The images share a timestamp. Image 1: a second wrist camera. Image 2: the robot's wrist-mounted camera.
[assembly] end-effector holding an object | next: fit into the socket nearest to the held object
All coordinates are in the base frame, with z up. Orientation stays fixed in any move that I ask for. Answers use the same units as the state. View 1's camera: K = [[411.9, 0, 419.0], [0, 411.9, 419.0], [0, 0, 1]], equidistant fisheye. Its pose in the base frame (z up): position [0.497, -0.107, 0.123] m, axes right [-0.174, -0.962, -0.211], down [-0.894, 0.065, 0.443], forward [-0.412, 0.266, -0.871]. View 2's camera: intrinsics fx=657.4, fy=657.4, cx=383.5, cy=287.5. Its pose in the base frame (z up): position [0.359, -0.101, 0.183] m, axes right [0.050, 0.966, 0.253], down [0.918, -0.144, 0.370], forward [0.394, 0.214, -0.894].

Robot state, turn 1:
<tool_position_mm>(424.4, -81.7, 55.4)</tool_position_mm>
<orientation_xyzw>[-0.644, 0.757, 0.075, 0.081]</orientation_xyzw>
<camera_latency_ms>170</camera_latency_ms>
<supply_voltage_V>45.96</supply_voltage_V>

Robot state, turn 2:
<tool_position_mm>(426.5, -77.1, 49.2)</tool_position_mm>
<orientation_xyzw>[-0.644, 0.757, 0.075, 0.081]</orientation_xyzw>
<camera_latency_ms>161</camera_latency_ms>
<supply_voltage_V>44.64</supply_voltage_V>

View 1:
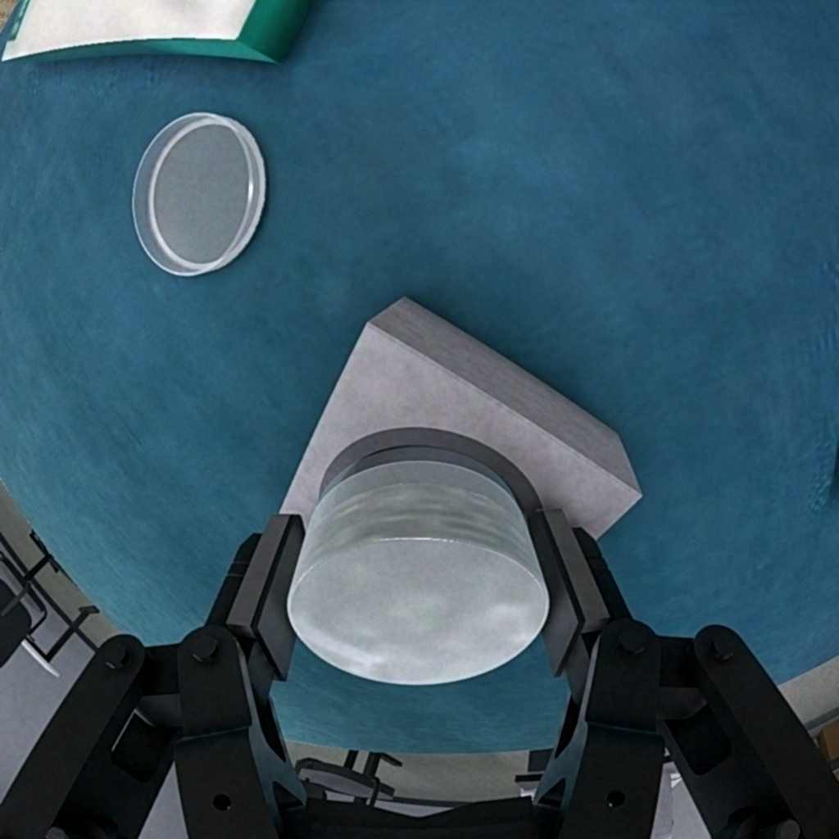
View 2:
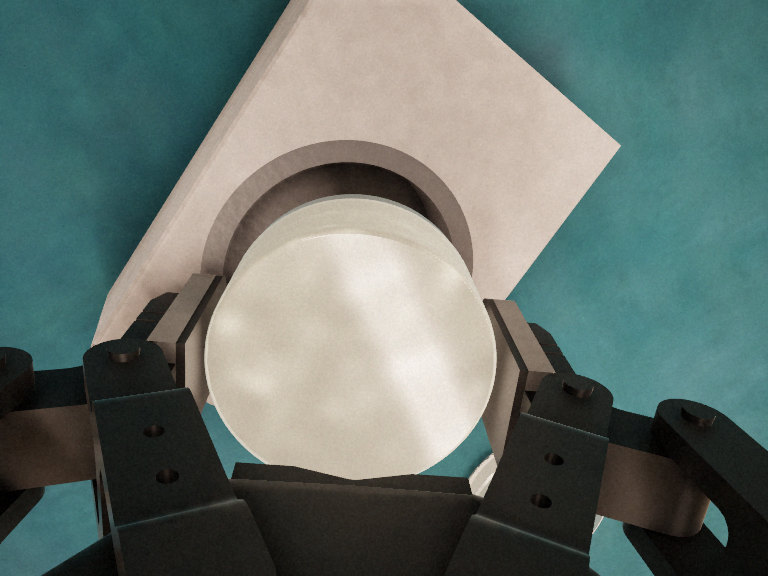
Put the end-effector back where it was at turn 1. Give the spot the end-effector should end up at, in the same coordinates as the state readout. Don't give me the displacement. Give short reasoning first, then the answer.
Now at (426.5, -77.1, 49.2)
Move by (-2.1, -4.6, 6.2)
x: 426.5 - 2.1 = 424.4
y: -77.1 - 4.6 = -81.7
z: 49.2 + 6.2 = 55.4
=> (424.4, -81.7, 55.4)
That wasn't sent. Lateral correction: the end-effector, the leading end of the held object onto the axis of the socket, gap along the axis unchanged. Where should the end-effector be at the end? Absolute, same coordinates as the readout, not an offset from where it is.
(421.7, -77.6, 49.2)
